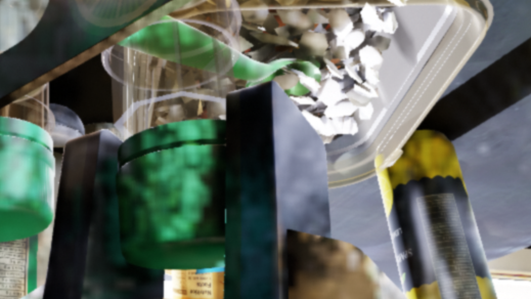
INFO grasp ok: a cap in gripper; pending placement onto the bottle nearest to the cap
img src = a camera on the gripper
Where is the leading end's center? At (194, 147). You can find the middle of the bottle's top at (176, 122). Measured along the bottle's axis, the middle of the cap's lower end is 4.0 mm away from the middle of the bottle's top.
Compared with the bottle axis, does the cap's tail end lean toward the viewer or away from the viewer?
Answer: away

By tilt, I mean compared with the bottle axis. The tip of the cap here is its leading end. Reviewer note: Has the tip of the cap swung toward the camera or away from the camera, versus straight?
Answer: The tip has swung 5° toward the camera.

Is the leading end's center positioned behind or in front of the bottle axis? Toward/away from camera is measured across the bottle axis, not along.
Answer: behind

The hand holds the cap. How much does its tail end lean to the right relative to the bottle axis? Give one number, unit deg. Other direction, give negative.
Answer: -1

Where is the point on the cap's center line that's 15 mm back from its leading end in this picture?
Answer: (201, 238)

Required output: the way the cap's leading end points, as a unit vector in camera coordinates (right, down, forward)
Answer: [-0.08, -0.91, 0.40]

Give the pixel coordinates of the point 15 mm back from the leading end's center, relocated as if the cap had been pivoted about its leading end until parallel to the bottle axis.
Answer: (203, 235)

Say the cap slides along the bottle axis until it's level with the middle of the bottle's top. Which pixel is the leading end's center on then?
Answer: (192, 126)

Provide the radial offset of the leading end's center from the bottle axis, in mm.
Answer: 3.0 mm
